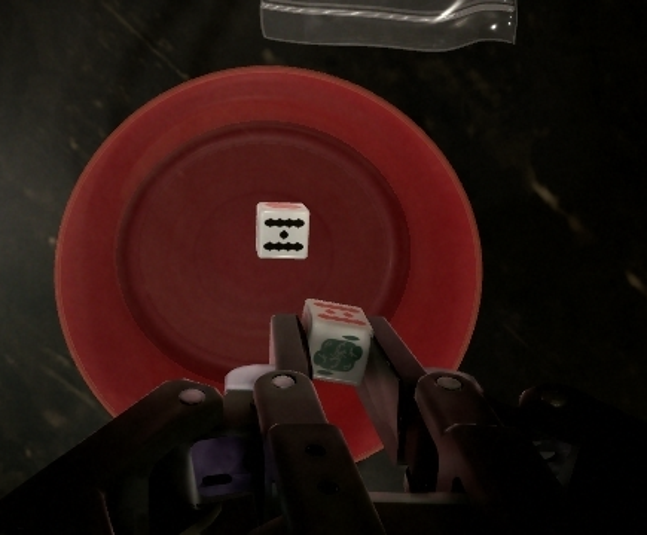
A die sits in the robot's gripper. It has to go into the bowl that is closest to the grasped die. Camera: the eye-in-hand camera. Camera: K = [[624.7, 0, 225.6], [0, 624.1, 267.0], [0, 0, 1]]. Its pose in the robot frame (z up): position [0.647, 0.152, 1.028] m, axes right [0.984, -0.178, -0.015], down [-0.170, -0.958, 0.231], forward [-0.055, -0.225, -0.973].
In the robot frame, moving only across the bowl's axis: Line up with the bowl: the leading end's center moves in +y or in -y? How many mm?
12.4 mm +y
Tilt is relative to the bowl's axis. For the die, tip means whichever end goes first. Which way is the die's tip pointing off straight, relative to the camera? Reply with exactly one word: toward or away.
toward
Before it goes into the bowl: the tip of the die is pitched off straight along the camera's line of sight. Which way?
Toward the lens
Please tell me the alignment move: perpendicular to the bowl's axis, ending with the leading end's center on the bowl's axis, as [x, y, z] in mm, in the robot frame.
[-14.9, 12.4, 0.0]
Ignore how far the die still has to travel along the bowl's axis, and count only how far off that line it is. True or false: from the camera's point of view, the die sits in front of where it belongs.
False
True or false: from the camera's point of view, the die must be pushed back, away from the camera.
False
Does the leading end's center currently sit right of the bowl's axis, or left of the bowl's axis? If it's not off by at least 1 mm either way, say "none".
right
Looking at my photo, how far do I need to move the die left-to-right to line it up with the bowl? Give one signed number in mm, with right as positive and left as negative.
-13.0 mm
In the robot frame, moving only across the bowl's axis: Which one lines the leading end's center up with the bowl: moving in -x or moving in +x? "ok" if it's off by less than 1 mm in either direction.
-x
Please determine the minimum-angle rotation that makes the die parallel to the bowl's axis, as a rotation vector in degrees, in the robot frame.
[-5, 0, 0]
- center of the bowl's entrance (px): (266, 290)
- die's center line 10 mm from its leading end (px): (334, 344)
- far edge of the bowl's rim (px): (325, 469)
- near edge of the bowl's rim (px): (197, 83)
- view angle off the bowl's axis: 16 deg
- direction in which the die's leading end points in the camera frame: [-0.01, -0.32, 0.95]
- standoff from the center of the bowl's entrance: 4.5 mm
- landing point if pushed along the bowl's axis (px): (325, 323)
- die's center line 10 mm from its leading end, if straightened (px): (333, 340)
